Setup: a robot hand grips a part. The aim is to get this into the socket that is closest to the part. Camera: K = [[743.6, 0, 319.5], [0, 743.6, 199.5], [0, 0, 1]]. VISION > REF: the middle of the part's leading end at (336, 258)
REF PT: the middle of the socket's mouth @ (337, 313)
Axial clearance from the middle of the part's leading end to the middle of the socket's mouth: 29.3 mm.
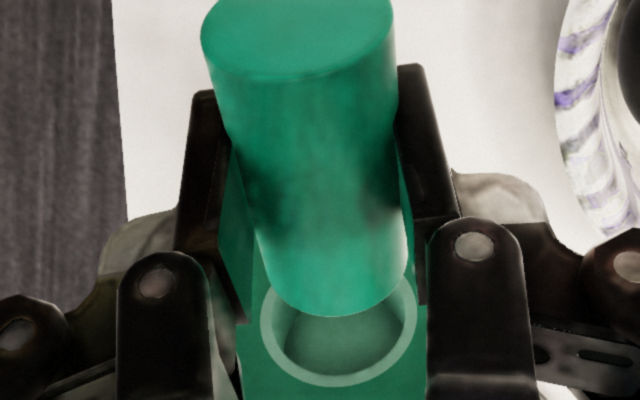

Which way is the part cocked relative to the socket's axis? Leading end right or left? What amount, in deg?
Left, 1 degree
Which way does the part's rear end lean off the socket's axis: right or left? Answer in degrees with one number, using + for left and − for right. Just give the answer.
-1
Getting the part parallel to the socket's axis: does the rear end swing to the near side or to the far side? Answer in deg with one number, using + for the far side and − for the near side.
-4
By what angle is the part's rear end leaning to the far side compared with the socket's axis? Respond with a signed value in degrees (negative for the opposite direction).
4
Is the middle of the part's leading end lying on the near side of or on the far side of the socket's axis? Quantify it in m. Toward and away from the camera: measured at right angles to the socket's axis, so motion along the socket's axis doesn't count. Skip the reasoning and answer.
Near side, 0.005 m
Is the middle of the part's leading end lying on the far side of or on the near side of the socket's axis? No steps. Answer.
Near side
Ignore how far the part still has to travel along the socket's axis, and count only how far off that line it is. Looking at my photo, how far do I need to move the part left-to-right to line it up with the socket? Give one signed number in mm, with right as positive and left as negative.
-2 mm
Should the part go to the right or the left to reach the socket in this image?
The left
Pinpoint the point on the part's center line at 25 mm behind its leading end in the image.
(321, 172)
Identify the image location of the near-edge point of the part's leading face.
(349, 316)
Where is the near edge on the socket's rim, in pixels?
(350, 374)
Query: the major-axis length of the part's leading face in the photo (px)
141 px
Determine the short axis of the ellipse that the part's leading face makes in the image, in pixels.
111 px
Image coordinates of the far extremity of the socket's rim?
(326, 258)
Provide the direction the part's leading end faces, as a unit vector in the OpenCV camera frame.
[0.12, 0.67, 0.73]
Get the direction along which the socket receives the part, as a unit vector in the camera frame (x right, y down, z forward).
[0.13, 0.62, 0.77]
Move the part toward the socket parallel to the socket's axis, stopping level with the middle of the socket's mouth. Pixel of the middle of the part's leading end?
(350, 328)
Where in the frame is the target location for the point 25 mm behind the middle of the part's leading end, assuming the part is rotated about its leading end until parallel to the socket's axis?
(320, 179)
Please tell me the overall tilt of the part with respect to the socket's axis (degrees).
4 degrees
